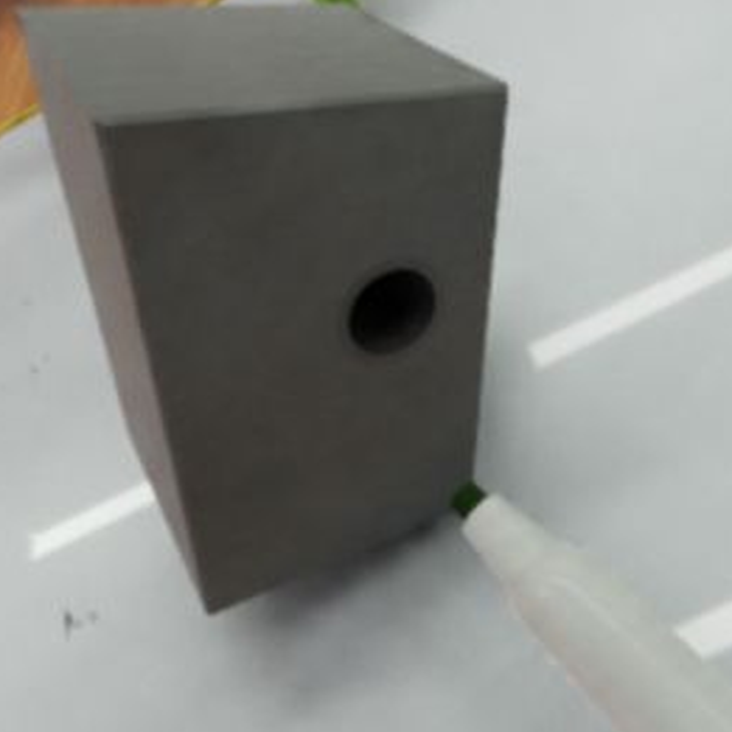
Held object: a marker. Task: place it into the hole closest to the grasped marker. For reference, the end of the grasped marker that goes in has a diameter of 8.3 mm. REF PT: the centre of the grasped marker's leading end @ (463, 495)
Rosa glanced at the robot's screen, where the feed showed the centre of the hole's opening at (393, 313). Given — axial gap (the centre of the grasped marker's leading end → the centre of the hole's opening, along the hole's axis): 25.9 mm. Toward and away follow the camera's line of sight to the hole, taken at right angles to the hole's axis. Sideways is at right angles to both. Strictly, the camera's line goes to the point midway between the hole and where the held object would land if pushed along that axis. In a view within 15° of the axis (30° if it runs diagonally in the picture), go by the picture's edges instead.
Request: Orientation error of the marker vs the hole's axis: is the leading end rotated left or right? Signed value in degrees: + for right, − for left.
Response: -3
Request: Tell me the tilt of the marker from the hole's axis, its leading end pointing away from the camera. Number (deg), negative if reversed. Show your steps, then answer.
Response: If it were straight, the marker would be seen about 55° from end-on
It's seen about 66° from end-on
Its rear end leans 66 - 55 = 11° away from the camera, so its leading end points towards the camera
Final answer: -11
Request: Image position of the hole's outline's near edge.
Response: (368, 283)
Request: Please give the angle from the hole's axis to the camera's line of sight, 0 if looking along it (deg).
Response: 41°
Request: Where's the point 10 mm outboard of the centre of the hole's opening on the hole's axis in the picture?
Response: (439, 359)
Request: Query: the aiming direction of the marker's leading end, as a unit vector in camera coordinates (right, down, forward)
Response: [-0.68, -0.57, 0.46]
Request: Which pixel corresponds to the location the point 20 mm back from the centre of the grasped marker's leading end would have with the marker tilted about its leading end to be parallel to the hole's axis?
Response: (617, 676)
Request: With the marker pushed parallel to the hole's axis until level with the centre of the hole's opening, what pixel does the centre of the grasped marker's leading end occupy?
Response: (335, 344)
